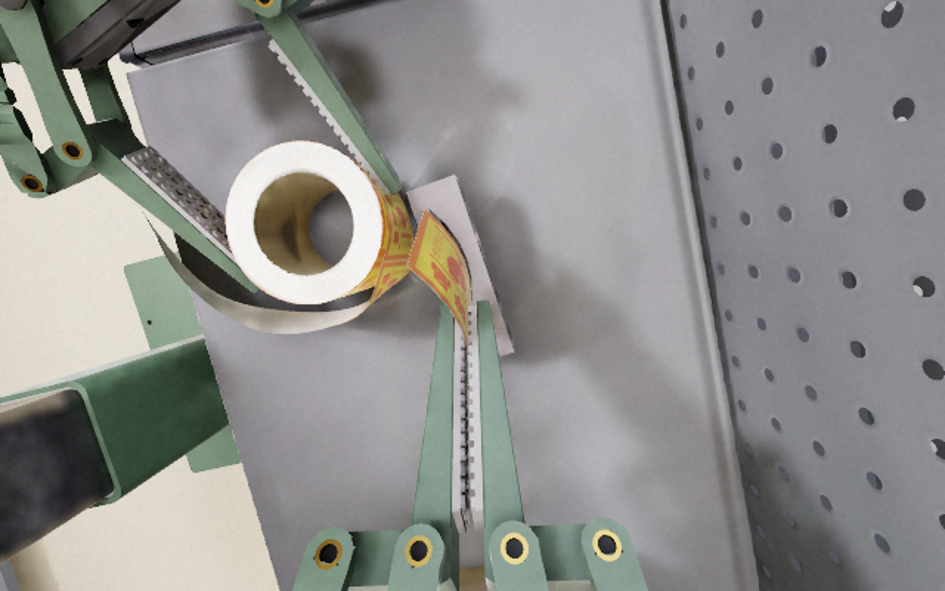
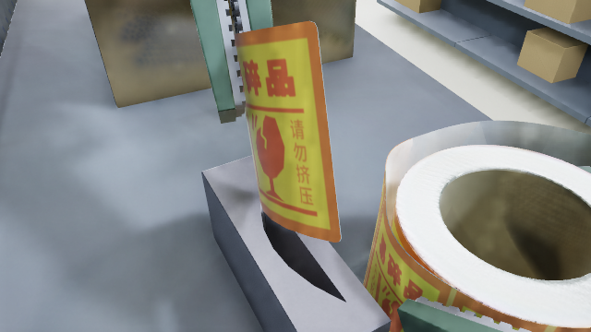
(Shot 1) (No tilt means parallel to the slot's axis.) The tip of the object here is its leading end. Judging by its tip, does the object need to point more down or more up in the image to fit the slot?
down
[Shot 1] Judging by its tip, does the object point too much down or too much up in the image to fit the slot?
up
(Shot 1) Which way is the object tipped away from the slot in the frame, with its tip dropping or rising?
rising
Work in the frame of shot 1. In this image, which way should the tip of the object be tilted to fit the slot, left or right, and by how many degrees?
Right, 3 degrees
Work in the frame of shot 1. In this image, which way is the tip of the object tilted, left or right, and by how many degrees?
Left, 3 degrees
